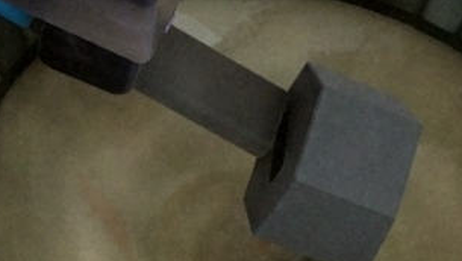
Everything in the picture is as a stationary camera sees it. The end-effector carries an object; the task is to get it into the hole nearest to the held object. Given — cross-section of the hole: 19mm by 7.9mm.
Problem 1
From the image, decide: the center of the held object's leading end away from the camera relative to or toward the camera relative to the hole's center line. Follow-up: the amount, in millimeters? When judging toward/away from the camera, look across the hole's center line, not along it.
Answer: 4 mm away
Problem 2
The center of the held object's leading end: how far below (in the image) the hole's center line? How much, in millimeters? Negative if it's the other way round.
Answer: -4
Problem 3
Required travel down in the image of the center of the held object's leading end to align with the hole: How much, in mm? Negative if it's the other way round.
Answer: 4
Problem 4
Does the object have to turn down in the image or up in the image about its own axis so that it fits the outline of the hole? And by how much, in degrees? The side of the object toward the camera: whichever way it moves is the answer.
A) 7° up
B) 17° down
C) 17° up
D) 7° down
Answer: A
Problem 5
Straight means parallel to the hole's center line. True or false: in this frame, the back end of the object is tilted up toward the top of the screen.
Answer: True
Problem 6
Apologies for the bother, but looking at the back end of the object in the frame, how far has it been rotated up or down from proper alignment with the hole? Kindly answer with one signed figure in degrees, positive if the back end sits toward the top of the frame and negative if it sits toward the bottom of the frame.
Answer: +8°
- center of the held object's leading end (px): (275, 126)
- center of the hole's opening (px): (279, 146)
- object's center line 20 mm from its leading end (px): (202, 84)
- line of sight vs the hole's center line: 76°
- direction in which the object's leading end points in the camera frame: [0.86, 0.47, 0.20]
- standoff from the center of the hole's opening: 2 mm
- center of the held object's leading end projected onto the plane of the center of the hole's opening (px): (282, 128)
